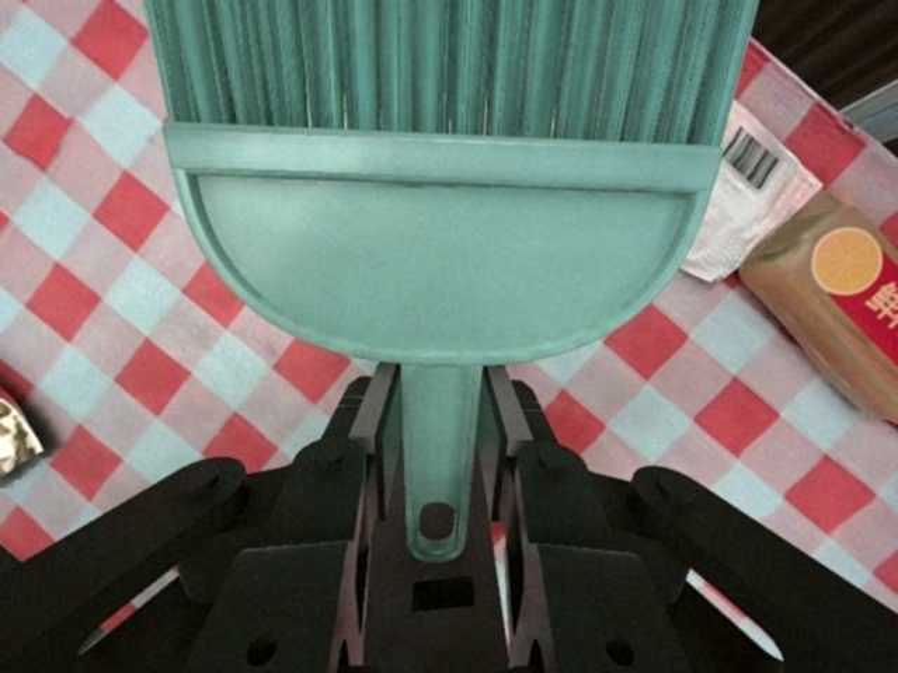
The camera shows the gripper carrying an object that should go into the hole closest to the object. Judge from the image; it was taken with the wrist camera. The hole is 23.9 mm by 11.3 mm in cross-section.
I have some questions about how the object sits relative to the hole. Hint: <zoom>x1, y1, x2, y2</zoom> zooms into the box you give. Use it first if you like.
<zoom>330, 383, 620, 673</zoom>
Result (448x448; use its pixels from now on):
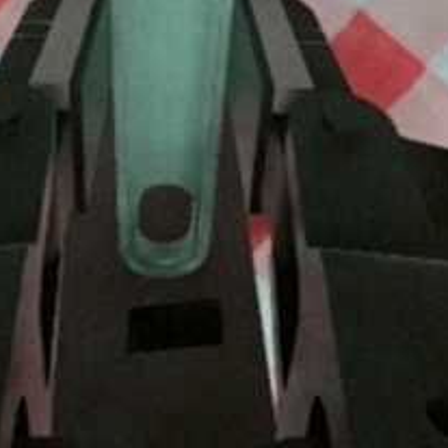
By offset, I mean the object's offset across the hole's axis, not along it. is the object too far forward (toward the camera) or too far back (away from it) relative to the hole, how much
too far forward, 0.8 mm
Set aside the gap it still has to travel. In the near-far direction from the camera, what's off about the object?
It's too near the camera.
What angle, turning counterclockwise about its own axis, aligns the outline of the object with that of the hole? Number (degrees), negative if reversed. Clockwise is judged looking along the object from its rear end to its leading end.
-0.4
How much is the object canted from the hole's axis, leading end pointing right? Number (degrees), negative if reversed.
-9.8
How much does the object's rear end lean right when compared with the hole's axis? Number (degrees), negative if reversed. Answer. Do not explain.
9.8
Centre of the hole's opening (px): (174, 324)
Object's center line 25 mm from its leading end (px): (166, 181)
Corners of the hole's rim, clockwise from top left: (129, 307), (220, 297), (223, 344), (125, 354)
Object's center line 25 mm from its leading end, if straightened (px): (145, 182)
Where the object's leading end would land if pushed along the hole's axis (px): (177, 327)
